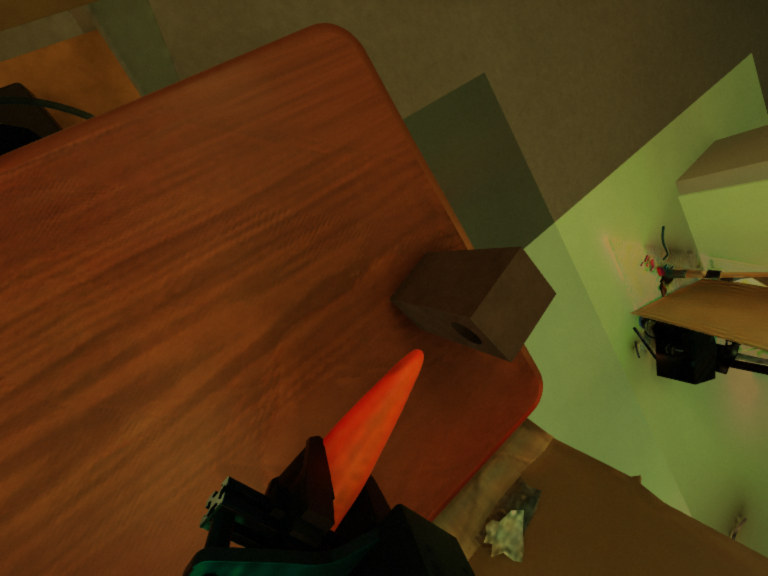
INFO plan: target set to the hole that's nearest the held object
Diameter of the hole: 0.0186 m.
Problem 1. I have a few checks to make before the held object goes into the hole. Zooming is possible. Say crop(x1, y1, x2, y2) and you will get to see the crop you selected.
crop(340, 250, 570, 480)
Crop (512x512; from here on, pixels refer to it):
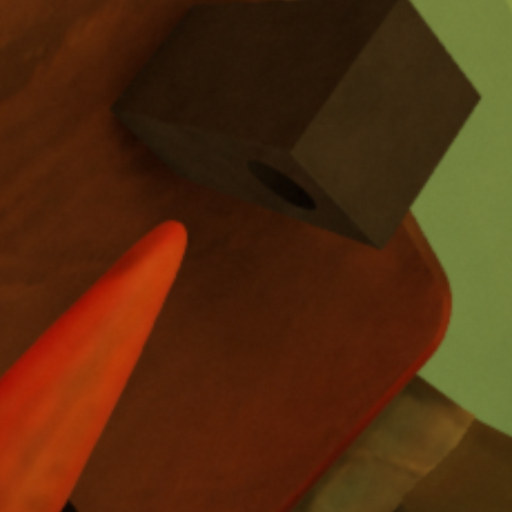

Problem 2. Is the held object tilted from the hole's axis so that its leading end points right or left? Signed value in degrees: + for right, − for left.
-0.5

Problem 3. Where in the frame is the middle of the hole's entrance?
(280, 184)

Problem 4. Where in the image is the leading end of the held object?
(180, 223)

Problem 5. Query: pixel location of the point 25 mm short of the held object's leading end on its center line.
(114, 315)

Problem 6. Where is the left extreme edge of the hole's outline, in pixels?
(246, 161)

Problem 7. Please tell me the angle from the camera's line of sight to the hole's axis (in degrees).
74.8

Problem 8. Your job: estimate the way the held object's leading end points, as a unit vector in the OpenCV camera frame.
[0.61, -0.76, 0.24]

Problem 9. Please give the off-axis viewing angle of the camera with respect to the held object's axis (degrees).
81.1

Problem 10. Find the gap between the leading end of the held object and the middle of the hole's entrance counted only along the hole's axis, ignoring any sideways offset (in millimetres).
21.2

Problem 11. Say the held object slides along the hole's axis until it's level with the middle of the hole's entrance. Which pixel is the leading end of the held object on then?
(233, 151)

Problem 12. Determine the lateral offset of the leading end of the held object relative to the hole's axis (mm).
13.0

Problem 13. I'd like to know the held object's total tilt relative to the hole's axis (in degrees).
0.9
